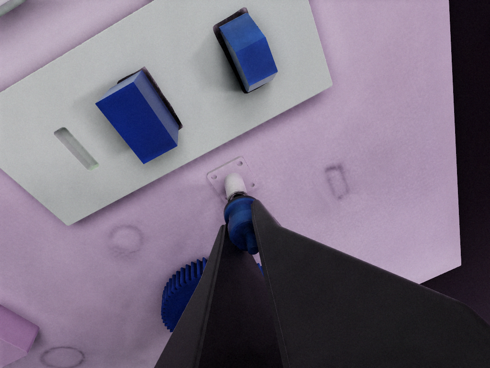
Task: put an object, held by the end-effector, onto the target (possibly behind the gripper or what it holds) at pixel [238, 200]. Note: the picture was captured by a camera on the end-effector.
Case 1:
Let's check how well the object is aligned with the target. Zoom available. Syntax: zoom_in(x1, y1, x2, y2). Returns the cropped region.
zoom_in(190, 170, 290, 270)
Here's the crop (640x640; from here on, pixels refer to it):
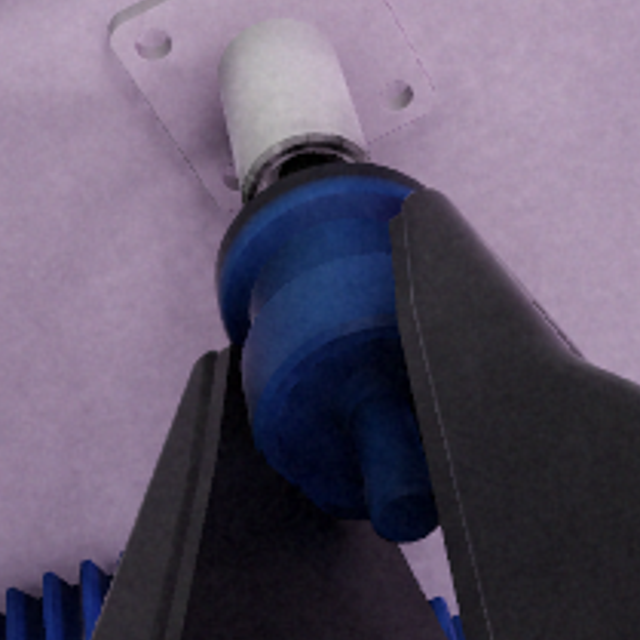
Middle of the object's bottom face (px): (336, 264)
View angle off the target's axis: 35 deg
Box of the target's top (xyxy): [242, 137, 378, 252]
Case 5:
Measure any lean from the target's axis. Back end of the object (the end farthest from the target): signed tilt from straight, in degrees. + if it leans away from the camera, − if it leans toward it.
-3°
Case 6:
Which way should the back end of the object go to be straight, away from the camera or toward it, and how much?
Away from the camera, 3 degrees.
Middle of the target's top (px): (311, 195)
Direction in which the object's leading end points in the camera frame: [-0.16, -0.47, 0.87]
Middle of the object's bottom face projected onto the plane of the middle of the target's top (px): (317, 196)
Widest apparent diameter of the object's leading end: 247 px
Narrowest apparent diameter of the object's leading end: 204 px
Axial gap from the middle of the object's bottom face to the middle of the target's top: 7.0 mm
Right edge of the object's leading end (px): (455, 231)
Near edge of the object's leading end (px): (308, 162)
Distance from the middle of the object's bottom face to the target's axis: 0.4 mm
